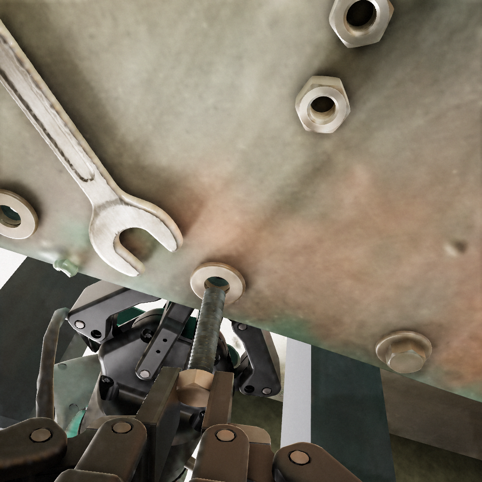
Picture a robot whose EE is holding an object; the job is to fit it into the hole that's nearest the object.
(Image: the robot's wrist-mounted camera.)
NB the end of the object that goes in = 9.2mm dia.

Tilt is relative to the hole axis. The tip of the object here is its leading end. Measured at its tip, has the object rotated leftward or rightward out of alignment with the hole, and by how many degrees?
Leftward, 3°

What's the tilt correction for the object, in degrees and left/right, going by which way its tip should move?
3° right

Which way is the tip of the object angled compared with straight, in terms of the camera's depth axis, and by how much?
Toward the camera, 5°

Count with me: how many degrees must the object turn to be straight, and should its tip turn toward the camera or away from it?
5 degrees, away from the camera.

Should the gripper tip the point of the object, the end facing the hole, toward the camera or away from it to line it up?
Away from it
